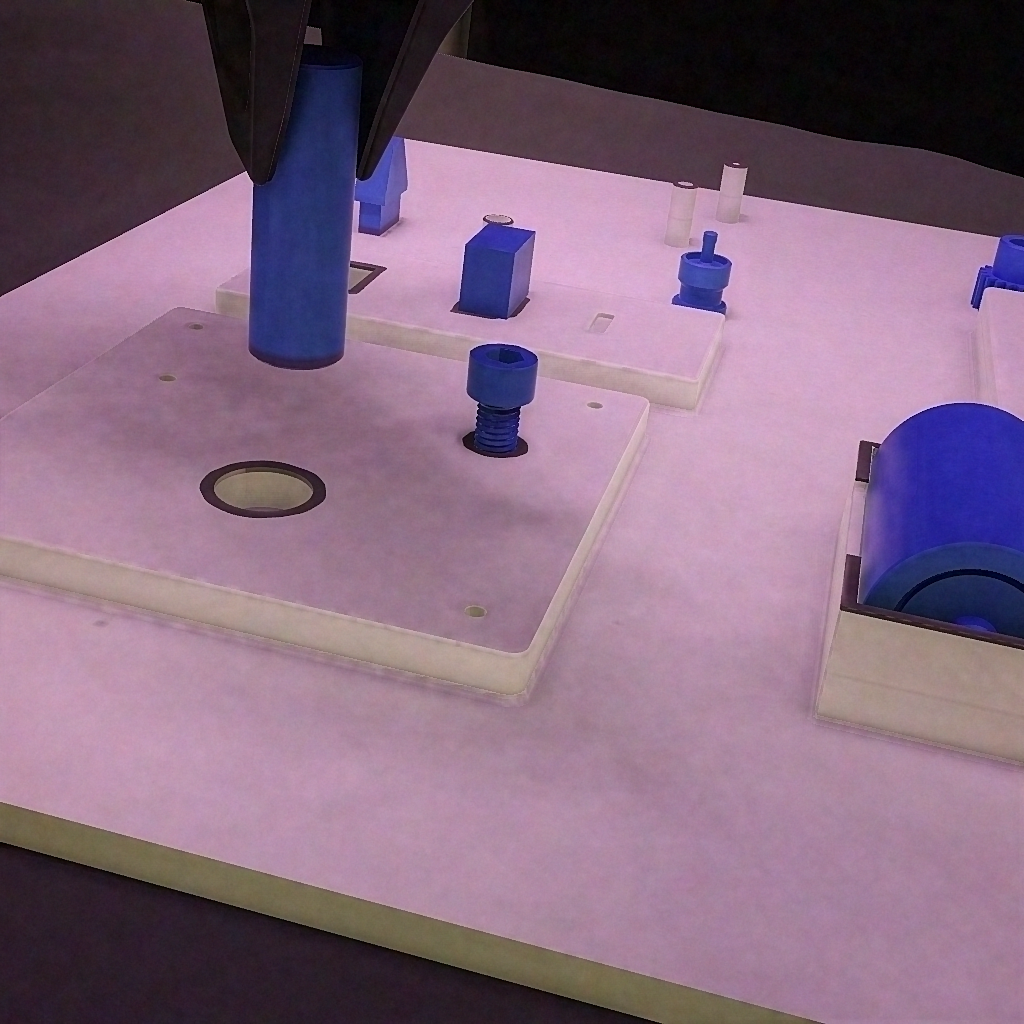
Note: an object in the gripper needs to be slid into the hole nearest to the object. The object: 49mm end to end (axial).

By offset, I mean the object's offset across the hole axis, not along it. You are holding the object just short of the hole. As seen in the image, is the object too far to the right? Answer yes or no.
Yes

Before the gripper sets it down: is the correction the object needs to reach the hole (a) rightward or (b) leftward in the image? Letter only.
b

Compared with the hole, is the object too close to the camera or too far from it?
Too far
